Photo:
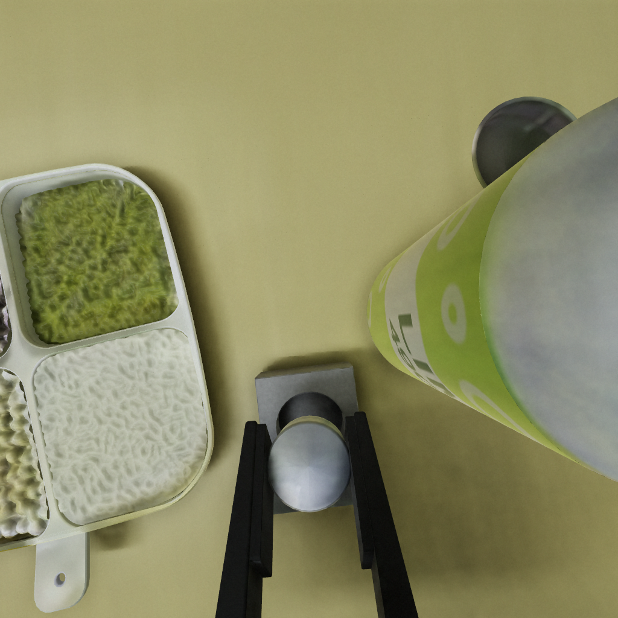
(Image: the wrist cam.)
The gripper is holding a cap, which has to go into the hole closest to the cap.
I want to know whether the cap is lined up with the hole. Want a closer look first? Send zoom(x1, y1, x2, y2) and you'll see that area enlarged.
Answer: zoom(210, 340, 390, 520)
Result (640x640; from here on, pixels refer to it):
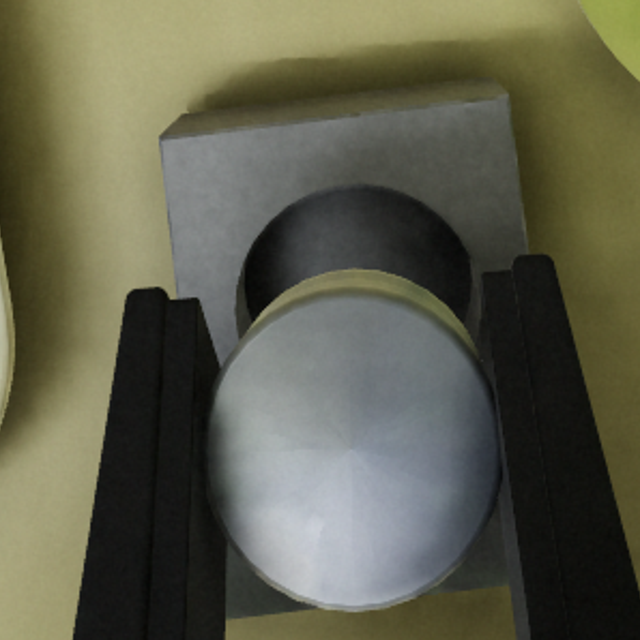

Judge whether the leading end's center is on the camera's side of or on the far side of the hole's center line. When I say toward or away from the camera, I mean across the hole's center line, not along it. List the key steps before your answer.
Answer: Leading end at (357, 402), hole at (357, 307)
Gap along the axis ≈ 22.9 mm
Pushed straight in, it lands at (357, 339)
Its miss has a component of 31.8 px away from the camera
Scale that way ≈ 7.85 px/mm
Offset = 31.8 / 7.85 = 4.1 mm
Answer: Far side

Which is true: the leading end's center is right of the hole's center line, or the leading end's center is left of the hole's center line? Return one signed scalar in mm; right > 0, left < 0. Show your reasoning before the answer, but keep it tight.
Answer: Leading end at (357, 402), hole at (357, 307)
Gap along the axis ≈ 22.9 mm
Pushed straight in, it lands at (357, 339)
Its miss has a component of 0.3 px left
Scale that way ≈ 7.78 px/mm
Offset = 0.3 / 7.78 = 0.0 mm
Answer: 0.0

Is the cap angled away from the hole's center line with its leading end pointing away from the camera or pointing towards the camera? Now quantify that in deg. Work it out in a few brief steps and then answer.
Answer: Leading end at (357, 402)
20 mm back along its center line: (352, 444)
If it were straight, that would be at (357, 477)
The difference has a component of 32.2 px towards the camera
At about 10.61 px/mm, that's 32.2 / 10.61 = 3.0 mm
Its back end leans asin(3.0 / 20) = 9° that way, so its leading end points away from the camera
Answer: 9° away

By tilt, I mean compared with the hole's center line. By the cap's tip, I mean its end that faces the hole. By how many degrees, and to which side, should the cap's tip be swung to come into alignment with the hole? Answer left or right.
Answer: 2 degrees, left

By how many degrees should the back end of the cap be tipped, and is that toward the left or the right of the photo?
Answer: 2°, toward the right.

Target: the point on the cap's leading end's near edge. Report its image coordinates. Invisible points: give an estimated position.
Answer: (358, 267)

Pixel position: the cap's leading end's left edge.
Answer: (227, 401)

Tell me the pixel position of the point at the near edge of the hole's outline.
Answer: (357, 183)

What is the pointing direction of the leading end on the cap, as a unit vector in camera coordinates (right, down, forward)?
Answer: [0.03, 0.19, 0.98]

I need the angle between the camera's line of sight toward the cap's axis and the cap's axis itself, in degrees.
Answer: 11

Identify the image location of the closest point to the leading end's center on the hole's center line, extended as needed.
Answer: (357, 365)
